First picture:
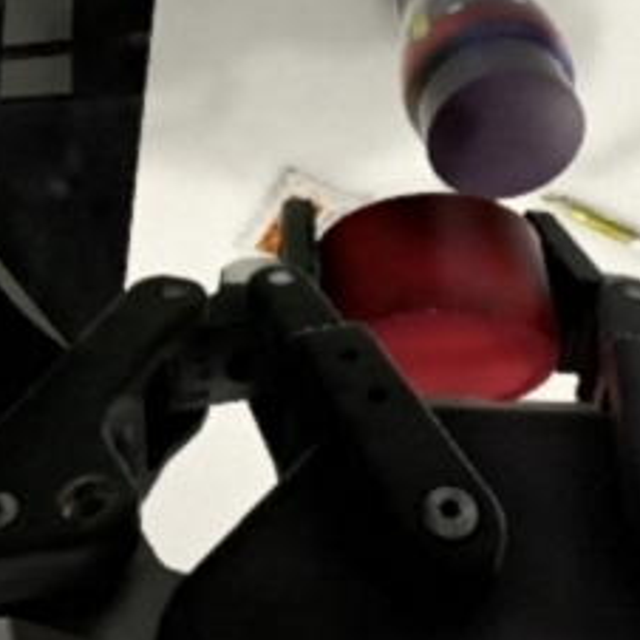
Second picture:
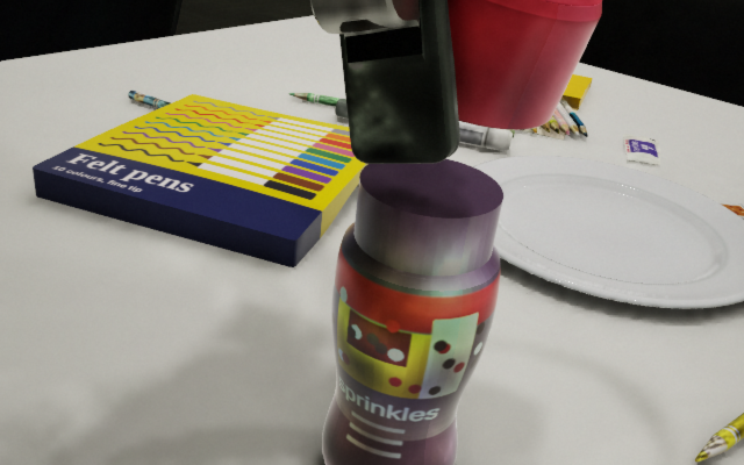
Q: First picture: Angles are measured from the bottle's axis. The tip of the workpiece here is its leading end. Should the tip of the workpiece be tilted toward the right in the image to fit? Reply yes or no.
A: no
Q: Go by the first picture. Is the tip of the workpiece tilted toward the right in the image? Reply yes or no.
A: yes
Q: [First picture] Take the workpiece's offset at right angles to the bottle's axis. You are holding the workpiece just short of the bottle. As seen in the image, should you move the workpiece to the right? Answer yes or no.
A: Yes
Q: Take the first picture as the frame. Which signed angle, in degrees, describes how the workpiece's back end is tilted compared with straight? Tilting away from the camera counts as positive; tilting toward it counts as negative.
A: +10.9°
